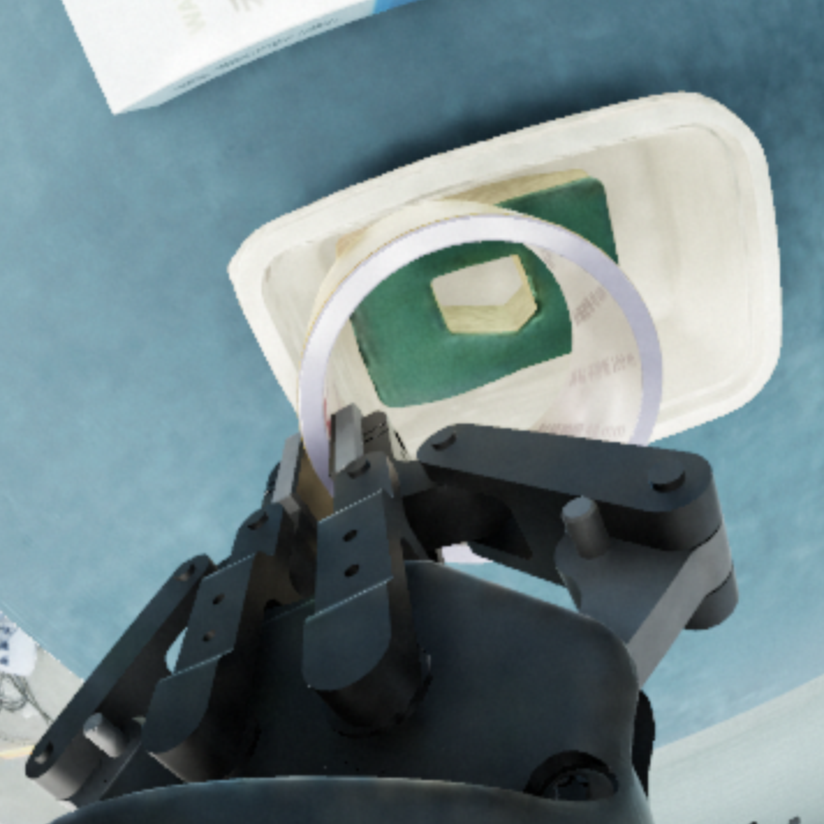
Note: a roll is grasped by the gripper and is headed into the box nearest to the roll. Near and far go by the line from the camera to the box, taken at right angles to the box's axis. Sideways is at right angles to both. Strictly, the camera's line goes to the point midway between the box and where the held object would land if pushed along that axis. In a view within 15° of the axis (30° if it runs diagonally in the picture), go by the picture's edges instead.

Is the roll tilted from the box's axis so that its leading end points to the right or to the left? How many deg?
Left, 5°
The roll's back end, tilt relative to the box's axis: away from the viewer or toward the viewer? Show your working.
If it were straight, the roll would be seen about 26° from end-on
It's seen about 18° from end-on
Its back end leans 26 - 18 = 8° toward the viewer, so its leading end points away from the viewer
Answer: Toward
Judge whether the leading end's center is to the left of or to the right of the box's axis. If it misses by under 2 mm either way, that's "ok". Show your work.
Leading end at x=452, y=344, box at x=547, y=325
Gap along the axis ≈ 12.4 mm
Pushed straight in, it lands at x=447, y=329
Its miss has a component of 90.6 px to the left
Scale that way ≈ 2.99 px/mm
Offset = 90.6 / 2.99 = 30.3 mm
Answer: Left
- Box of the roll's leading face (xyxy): [309, 200, 588, 472]
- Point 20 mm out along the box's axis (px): x=564, y=350
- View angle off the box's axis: 28°
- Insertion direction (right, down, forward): [-0.06, -0.60, 0.80]
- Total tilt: 9°
